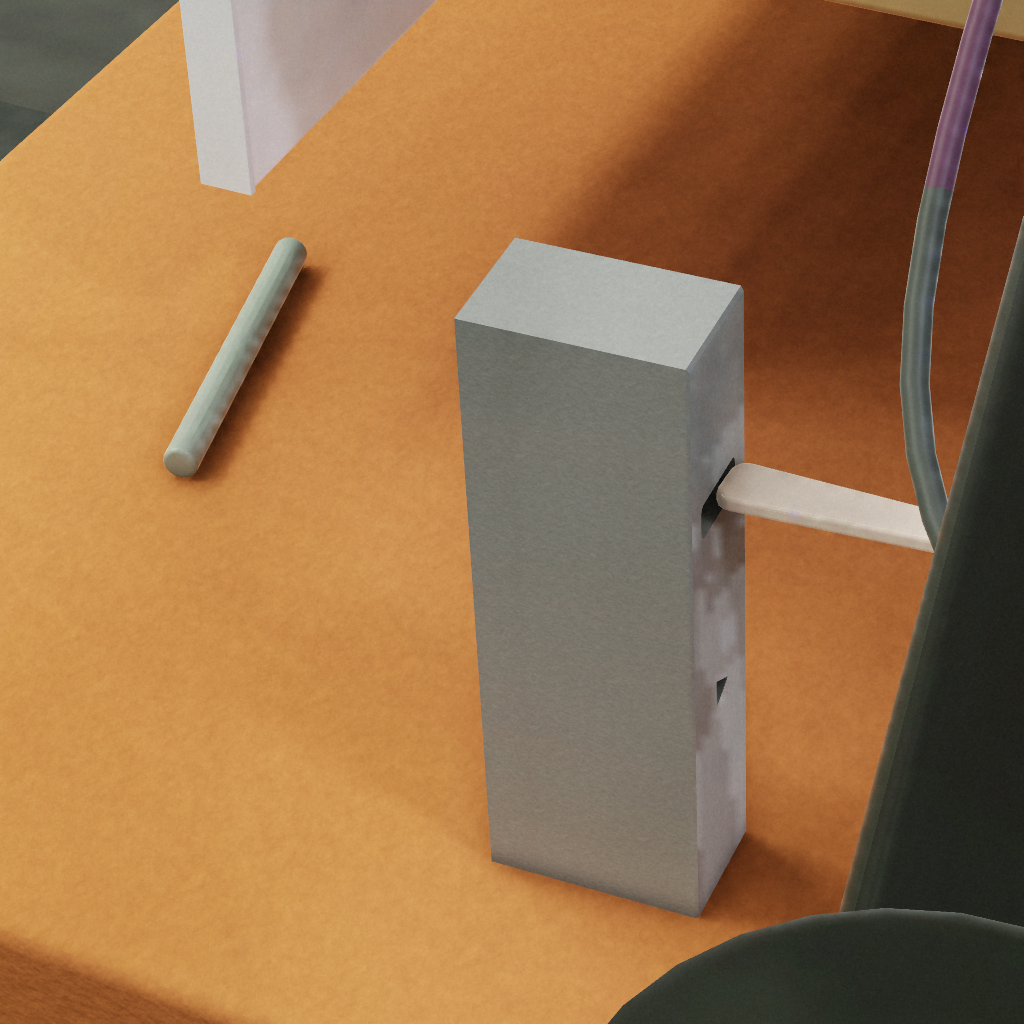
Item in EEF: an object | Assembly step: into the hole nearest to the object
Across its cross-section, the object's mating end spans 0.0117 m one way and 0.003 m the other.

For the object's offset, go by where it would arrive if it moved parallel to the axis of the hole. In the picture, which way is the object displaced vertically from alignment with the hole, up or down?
Up
